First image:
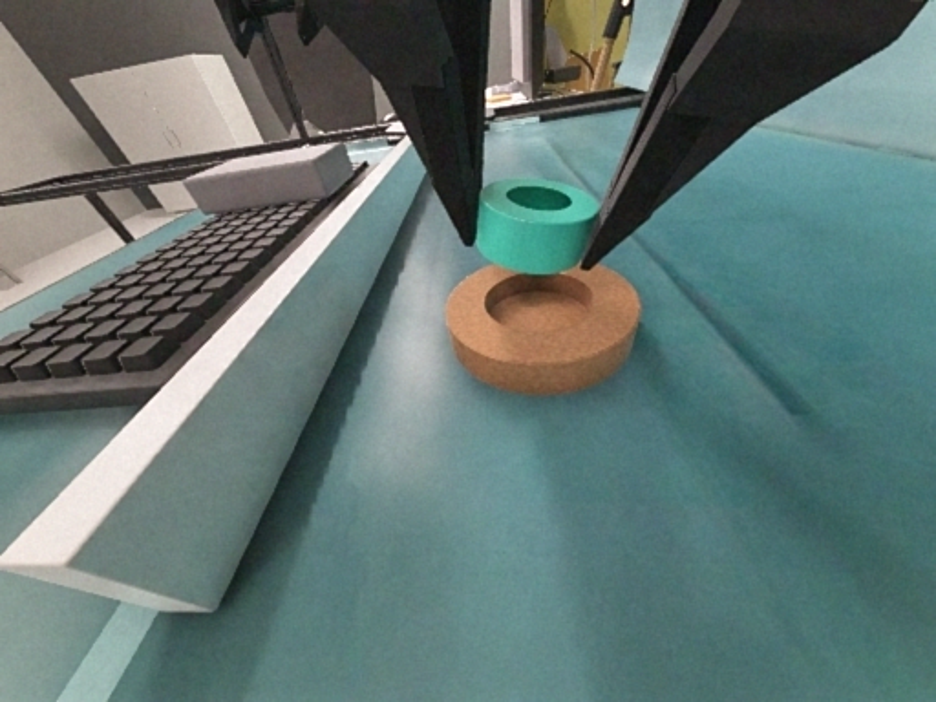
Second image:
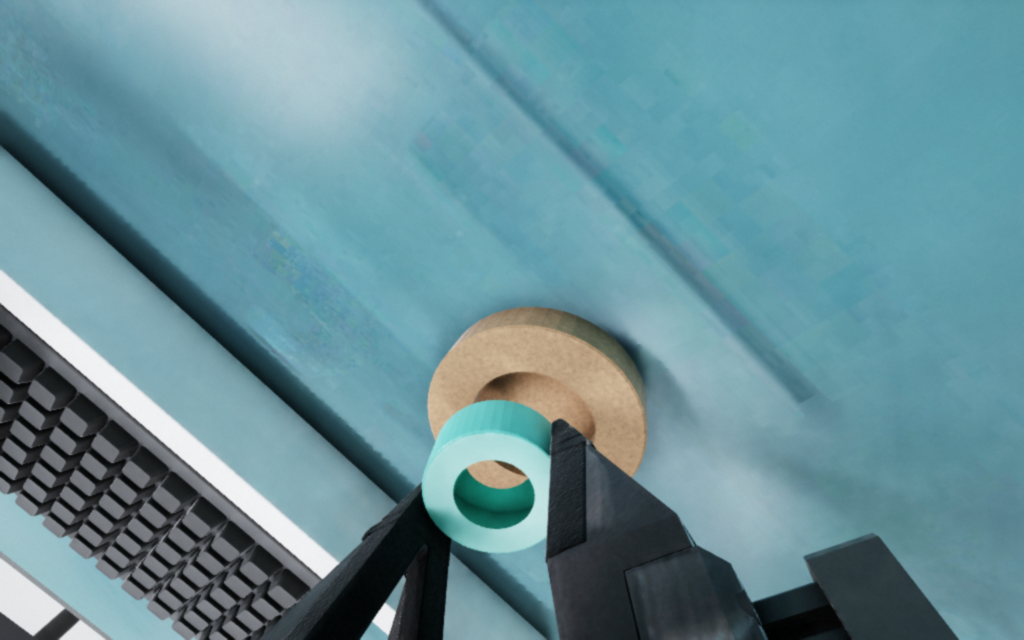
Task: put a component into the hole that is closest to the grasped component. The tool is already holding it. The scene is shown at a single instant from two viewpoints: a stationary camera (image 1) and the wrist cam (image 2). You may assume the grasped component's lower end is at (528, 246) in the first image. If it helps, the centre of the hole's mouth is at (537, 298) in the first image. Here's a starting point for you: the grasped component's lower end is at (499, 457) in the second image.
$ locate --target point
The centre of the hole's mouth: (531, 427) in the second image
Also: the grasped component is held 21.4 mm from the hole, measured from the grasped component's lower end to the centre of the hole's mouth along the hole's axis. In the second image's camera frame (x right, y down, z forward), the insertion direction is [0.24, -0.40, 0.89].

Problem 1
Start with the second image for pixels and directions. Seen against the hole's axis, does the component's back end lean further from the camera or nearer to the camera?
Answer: Nearer

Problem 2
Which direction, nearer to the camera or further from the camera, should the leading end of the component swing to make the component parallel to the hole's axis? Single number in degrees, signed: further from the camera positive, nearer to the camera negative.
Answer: -8

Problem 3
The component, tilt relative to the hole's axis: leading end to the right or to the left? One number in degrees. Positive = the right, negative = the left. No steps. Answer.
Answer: -8

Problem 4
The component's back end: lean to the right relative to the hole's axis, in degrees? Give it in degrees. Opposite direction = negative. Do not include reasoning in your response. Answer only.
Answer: 8

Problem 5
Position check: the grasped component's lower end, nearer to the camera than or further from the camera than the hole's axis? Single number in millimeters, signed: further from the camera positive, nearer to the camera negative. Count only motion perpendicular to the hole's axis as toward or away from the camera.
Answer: -0.3

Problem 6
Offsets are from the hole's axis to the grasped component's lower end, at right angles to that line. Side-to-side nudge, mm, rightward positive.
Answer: 6.4 mm

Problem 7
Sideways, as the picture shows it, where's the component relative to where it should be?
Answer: Too far left
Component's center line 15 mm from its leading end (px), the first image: (536, 208)
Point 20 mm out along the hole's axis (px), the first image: (537, 255)
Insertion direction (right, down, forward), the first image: [0.13, 0.74, 0.66]
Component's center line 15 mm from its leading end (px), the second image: (495, 486)
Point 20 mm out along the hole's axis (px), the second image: (518, 463)
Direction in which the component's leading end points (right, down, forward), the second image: [0.07, -0.32, 0.95]
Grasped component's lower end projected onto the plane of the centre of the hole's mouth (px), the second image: (515, 420)
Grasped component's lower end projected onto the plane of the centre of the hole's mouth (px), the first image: (529, 291)
